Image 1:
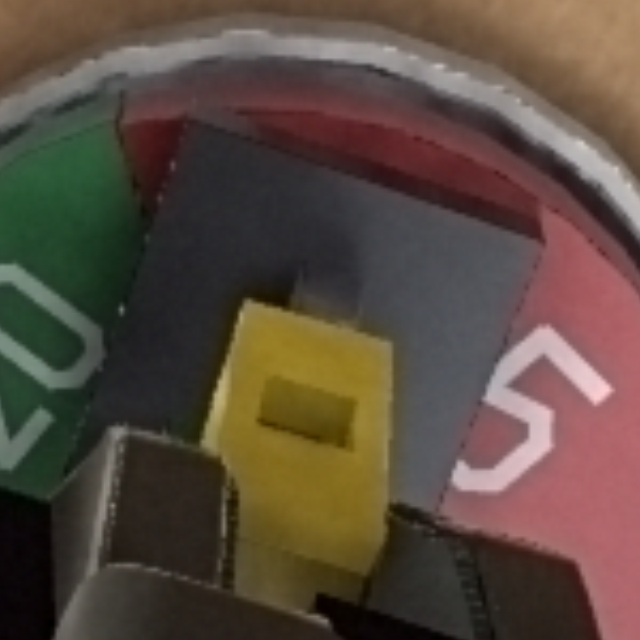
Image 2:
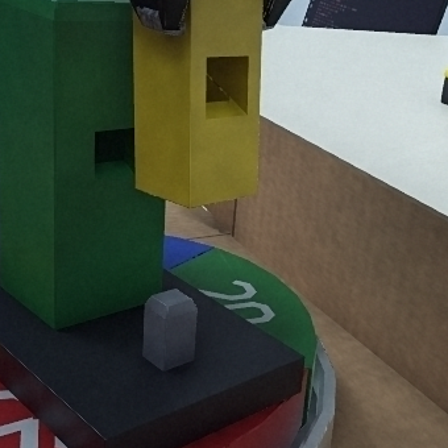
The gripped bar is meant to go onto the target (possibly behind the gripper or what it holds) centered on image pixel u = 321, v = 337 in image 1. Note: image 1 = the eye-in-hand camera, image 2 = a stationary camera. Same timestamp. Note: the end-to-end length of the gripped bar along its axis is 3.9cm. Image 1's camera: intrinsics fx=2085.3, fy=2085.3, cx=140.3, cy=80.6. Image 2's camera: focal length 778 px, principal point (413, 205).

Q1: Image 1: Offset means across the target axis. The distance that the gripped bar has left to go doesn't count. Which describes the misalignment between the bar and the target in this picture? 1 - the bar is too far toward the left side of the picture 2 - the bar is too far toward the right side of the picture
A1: 1
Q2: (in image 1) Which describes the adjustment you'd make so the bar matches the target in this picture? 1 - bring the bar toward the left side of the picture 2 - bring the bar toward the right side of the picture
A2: 2
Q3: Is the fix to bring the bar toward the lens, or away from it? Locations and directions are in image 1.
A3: Away from the lens, 2.6 mm.
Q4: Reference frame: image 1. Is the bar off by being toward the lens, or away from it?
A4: Toward the lens, 2.6 mm.
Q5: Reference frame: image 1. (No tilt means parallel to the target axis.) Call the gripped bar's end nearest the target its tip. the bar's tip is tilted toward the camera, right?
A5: yes
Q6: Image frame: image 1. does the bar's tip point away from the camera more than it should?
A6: no
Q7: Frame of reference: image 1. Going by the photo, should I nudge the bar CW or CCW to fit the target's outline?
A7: Nudge it 2.9° CW.
